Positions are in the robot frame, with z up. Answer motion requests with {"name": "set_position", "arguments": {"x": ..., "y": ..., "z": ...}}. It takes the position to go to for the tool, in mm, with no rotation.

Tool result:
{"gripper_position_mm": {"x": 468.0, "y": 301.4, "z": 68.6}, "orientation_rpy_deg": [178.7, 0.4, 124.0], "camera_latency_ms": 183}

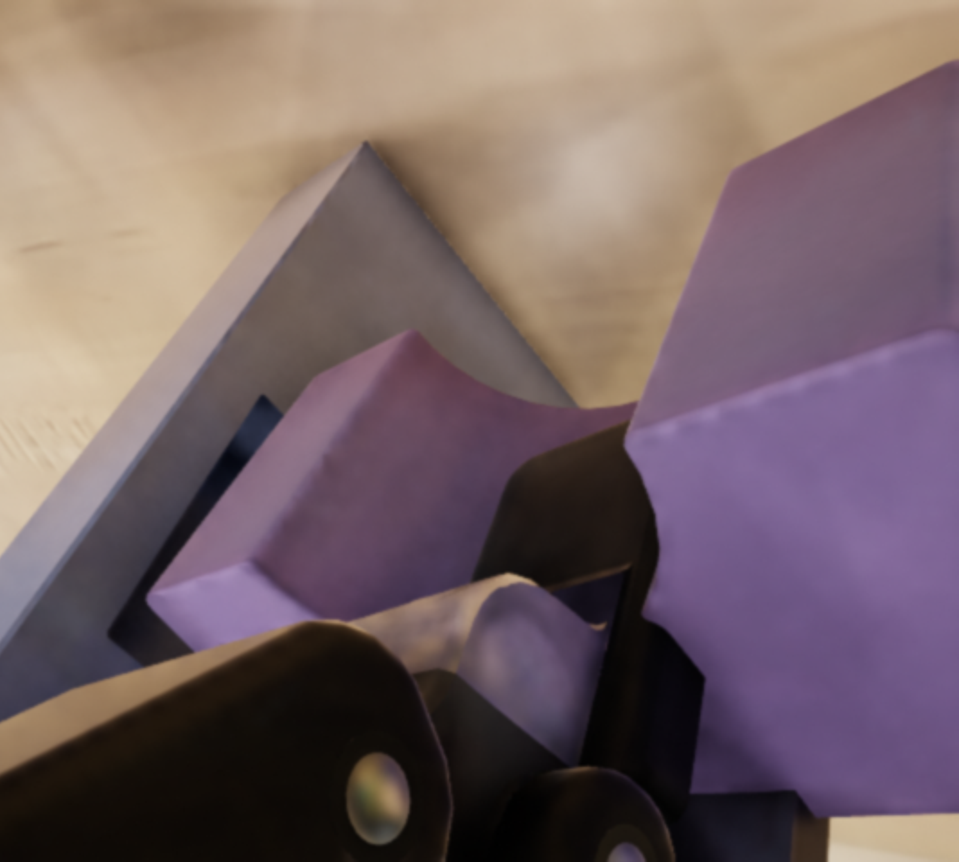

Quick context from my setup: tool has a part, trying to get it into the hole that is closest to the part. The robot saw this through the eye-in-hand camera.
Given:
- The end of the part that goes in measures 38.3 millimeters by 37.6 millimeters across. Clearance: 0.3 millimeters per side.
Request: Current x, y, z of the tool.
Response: {"x": 468.0, "y": 301.4, "z": 68.6}
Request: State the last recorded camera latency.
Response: 183 ms
